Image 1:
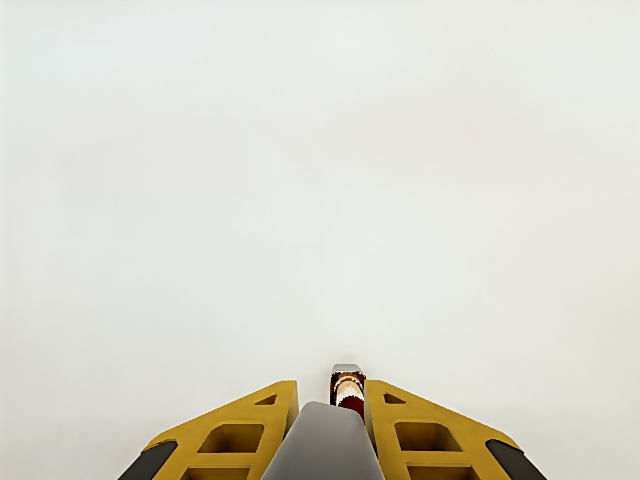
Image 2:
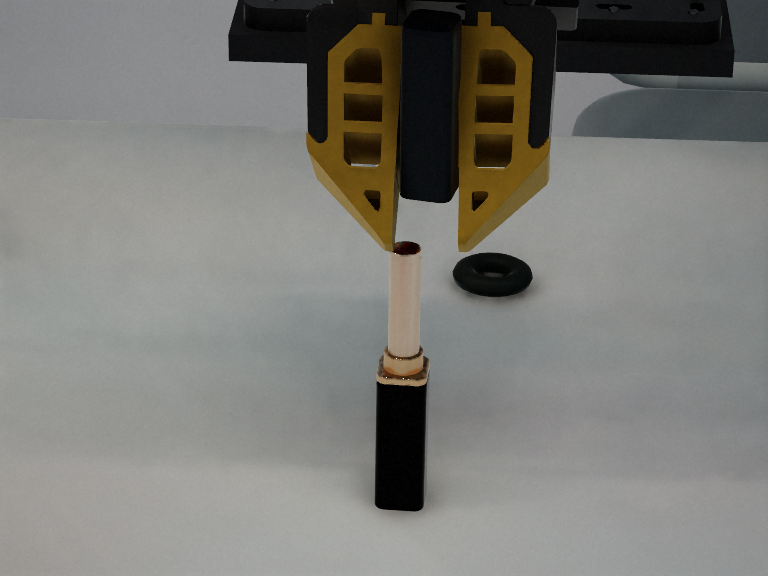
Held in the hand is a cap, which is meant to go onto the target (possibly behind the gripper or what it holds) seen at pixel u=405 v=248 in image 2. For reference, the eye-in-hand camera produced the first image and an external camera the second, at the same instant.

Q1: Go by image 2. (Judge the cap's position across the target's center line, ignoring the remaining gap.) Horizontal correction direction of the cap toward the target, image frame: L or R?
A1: L
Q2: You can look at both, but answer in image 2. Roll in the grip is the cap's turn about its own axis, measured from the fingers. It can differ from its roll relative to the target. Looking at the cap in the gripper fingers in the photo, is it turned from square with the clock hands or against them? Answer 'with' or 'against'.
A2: with
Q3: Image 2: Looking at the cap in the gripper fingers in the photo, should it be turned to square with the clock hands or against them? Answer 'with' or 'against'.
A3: against
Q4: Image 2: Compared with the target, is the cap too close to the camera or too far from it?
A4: Too far
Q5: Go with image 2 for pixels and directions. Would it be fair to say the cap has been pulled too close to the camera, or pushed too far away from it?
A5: pushed
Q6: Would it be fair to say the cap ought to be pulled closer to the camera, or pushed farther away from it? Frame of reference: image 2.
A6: pulled
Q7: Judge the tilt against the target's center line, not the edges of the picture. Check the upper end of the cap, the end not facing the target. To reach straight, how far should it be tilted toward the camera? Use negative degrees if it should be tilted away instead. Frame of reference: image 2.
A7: -2°
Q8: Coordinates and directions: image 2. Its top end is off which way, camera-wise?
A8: Toward the camera.
